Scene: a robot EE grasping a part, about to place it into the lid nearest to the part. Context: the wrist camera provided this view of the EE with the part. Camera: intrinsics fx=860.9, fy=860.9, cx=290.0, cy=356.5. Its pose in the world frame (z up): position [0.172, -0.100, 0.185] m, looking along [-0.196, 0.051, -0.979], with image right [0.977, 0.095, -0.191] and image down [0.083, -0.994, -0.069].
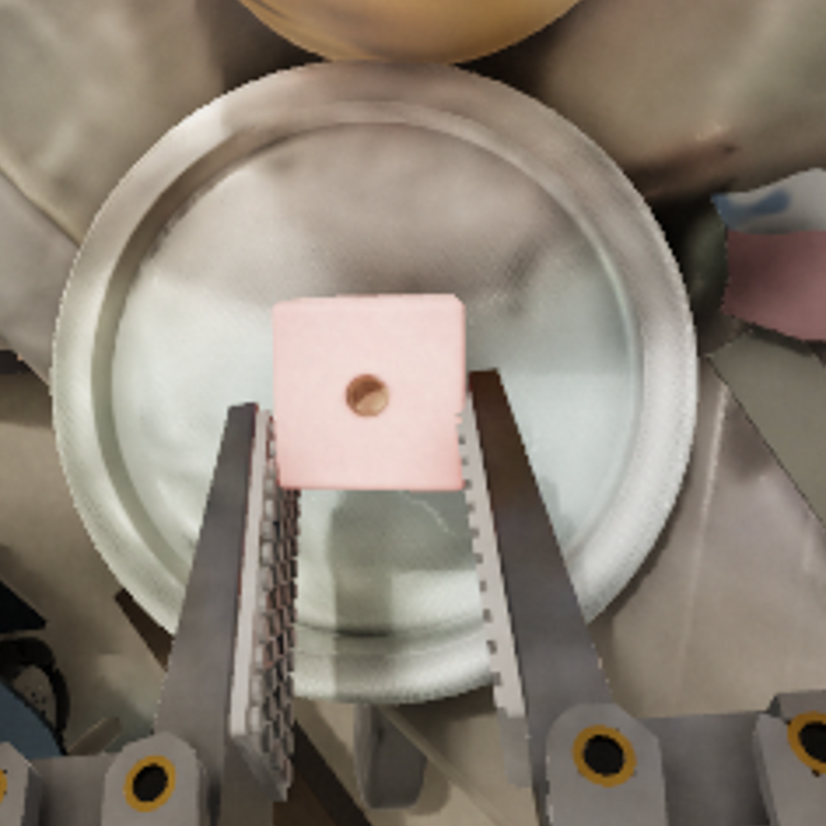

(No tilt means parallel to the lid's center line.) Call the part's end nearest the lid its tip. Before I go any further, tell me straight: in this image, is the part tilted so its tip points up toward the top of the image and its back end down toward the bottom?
Yes
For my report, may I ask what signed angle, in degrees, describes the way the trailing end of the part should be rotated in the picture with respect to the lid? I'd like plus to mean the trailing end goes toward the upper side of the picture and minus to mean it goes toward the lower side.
+10°
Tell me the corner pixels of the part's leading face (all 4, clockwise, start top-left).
(298, 297), (457, 294), (458, 452), (302, 451)
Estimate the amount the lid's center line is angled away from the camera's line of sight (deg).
8 deg
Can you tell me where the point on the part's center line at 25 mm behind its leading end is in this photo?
(369, 393)
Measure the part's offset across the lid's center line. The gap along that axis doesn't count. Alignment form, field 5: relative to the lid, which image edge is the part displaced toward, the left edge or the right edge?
Right edge
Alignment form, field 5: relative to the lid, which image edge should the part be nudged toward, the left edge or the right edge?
Left edge
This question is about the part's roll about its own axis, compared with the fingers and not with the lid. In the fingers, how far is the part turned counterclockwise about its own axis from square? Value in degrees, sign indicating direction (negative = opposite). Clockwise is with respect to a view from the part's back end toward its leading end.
-8
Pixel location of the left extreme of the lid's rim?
(90, 375)
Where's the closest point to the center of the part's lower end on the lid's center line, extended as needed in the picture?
(342, 369)
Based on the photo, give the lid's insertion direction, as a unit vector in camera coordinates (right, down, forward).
[0.19, 0.07, 0.98]
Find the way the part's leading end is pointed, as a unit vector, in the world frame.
[-0.05, 0.17, -0.99]
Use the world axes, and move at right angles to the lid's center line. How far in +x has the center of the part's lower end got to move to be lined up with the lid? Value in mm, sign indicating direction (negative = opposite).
-6.9
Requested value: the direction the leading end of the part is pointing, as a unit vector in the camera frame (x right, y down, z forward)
[0.16, -0.10, 0.98]
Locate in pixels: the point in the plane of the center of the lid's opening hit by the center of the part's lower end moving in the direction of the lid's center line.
(384, 377)
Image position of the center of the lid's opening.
(350, 372)
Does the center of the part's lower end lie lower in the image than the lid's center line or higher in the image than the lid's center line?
Lower
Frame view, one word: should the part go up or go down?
up
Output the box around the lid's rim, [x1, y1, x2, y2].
[92, 106, 643, 653]
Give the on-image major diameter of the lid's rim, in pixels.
554 px
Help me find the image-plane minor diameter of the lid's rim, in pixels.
547 px
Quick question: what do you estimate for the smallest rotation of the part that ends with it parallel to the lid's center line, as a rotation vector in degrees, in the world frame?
[-10, -3, 0]
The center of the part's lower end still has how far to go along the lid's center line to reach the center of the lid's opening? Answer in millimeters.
Unclear when looking along the axis: roughly 4 to 23 mm. A look from the side would help.
